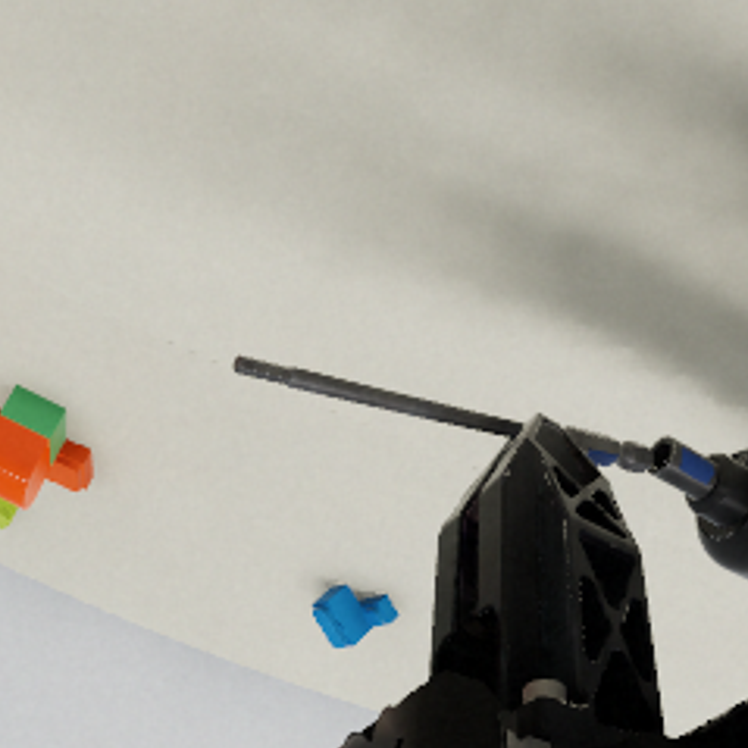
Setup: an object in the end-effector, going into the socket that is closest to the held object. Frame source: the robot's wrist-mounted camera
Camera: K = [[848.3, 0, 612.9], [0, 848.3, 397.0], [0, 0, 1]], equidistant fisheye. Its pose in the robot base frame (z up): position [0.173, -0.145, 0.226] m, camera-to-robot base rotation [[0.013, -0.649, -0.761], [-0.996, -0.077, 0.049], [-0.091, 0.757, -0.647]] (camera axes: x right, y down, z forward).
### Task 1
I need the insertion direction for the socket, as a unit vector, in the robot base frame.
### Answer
[-0.65, -0.76, -0.04]

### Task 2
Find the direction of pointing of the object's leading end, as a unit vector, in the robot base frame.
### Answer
[-0.67, -0.64, -0.38]

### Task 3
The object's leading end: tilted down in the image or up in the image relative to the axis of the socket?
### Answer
up

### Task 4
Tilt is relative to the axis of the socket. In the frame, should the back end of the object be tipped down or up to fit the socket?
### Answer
up

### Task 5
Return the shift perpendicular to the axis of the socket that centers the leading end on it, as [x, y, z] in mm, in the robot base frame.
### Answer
[1.2, -0.9, -2.3]

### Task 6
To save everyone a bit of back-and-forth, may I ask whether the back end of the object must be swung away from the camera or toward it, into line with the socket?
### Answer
Away

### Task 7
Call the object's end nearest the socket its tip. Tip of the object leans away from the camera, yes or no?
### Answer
Yes

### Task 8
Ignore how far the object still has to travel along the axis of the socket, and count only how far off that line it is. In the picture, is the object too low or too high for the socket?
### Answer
It's too low in the picture.

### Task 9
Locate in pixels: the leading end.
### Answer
(644, 459)

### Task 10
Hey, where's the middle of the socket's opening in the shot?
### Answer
(659, 454)

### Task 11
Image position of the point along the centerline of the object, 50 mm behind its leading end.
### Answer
(477, 421)

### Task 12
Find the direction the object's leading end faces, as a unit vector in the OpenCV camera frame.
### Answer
[0.66, 0.20, 0.72]

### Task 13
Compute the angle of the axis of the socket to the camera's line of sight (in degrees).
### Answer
56°

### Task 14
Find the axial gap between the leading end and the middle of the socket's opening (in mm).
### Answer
3.3 mm

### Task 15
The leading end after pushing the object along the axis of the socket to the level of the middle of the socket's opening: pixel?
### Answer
(655, 465)

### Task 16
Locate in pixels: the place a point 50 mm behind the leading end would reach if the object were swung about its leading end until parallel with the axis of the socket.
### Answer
(467, 358)
